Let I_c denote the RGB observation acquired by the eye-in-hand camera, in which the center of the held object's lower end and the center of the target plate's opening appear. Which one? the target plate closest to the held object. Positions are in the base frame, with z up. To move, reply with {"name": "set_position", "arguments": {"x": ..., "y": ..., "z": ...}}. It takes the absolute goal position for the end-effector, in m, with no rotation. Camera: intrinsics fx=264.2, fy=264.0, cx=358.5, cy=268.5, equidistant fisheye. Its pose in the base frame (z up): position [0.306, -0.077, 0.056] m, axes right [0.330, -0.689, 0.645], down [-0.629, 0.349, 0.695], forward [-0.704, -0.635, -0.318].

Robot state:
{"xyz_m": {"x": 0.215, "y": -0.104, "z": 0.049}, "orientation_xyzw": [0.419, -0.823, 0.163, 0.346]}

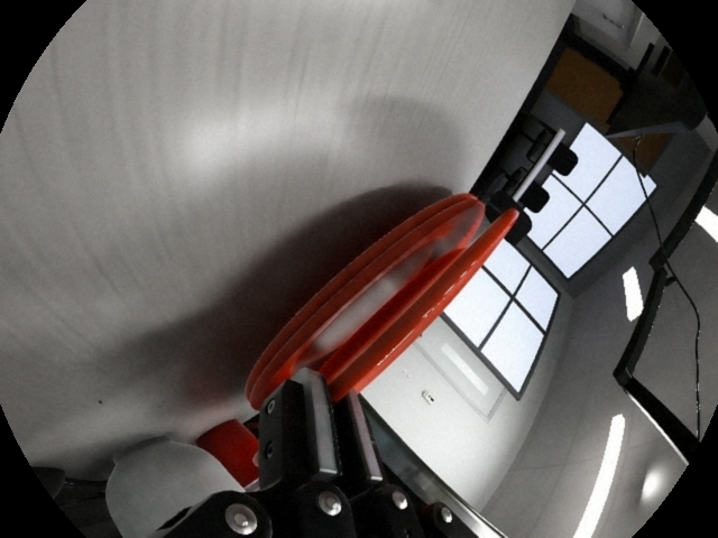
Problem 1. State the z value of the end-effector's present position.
0.049 m
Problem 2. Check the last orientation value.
[0.419, -0.823, 0.163, 0.346]
